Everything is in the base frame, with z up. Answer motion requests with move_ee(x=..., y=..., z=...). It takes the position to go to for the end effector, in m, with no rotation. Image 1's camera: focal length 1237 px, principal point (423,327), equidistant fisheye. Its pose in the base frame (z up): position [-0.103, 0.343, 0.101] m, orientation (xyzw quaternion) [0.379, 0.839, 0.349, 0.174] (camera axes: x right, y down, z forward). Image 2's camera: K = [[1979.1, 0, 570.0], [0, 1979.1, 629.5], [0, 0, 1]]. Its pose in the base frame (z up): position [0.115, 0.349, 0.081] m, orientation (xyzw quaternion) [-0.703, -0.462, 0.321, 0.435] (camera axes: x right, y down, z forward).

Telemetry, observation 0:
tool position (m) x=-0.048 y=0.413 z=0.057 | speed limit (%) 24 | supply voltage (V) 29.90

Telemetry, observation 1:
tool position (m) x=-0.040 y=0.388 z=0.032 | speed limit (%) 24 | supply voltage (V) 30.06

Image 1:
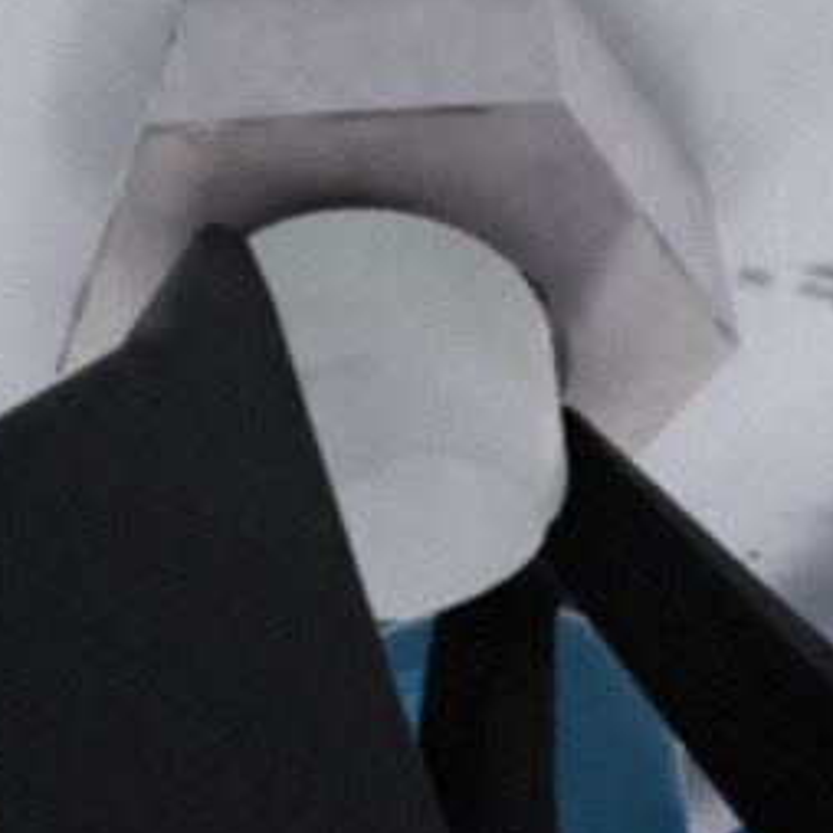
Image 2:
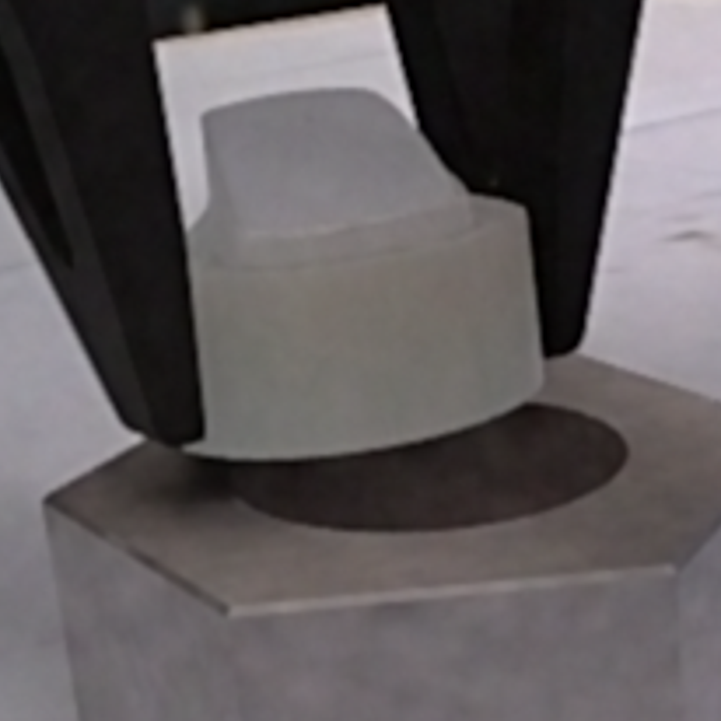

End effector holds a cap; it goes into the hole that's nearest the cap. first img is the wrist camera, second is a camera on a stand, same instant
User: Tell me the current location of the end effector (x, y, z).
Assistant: x=-0.040 y=0.388 z=0.032

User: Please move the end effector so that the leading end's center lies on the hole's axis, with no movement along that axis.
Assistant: move_ee(x=-0.037, y=0.393, z=0.032)

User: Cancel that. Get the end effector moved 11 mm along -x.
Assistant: move_ee(x=-0.051, y=0.388, z=0.032)
